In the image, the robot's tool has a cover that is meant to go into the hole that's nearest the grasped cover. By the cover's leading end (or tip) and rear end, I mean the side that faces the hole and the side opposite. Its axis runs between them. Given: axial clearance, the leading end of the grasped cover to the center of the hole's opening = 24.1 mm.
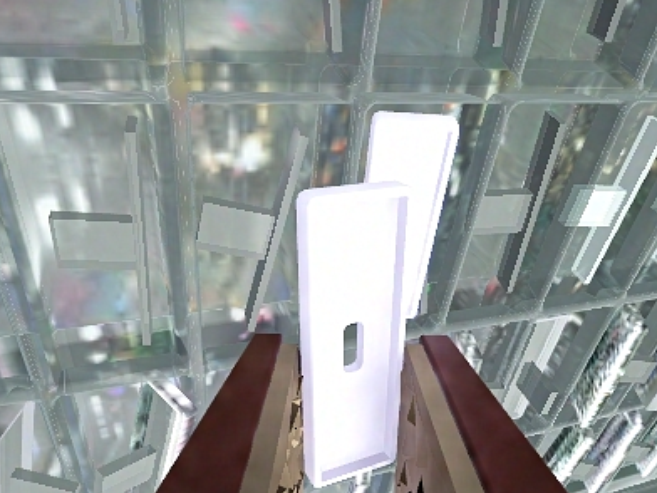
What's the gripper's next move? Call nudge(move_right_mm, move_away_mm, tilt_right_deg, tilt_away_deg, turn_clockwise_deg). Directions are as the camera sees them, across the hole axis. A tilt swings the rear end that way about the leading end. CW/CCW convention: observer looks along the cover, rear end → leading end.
nudge(-3.3, 0.9, -10, 10, 1)
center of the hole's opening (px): (269, 250)
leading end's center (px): (347, 341)
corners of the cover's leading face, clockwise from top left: (293, 189), (400, 178), (384, 448), (303, 475)
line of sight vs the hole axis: 36°
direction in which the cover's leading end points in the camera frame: [-0.45, -0.45, 0.77]
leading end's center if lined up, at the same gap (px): (324, 359)
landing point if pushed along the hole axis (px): (287, 234)
